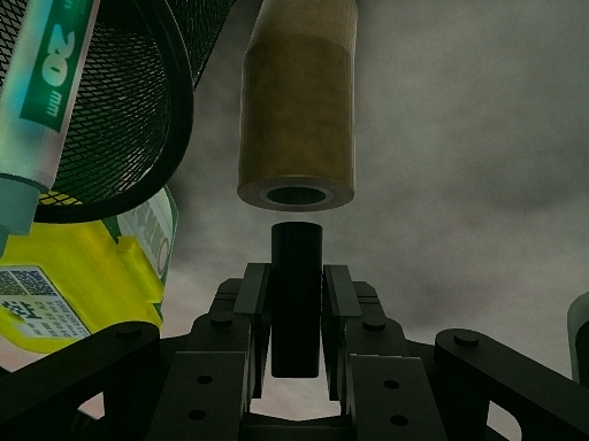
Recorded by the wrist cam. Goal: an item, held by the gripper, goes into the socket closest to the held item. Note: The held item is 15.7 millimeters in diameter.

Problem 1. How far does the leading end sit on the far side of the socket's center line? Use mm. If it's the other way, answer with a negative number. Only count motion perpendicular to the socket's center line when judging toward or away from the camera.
10
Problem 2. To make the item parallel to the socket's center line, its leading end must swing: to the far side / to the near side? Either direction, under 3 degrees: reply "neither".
neither
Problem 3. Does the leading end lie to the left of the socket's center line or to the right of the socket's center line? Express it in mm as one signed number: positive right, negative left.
0
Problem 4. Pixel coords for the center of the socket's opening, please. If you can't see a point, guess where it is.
[296, 196]
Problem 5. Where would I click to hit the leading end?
[297, 227]
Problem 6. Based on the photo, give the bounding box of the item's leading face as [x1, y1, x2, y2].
[271, 221, 323, 233]
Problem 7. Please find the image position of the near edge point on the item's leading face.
[297, 221]
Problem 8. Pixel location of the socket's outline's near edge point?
[296, 186]
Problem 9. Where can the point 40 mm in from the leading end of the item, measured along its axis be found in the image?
[295, 364]
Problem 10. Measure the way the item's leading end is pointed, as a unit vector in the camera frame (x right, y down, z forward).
[0.02, -0.97, 0.26]
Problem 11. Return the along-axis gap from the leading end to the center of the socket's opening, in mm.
7 mm
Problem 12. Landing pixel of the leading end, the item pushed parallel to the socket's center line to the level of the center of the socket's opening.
[297, 205]
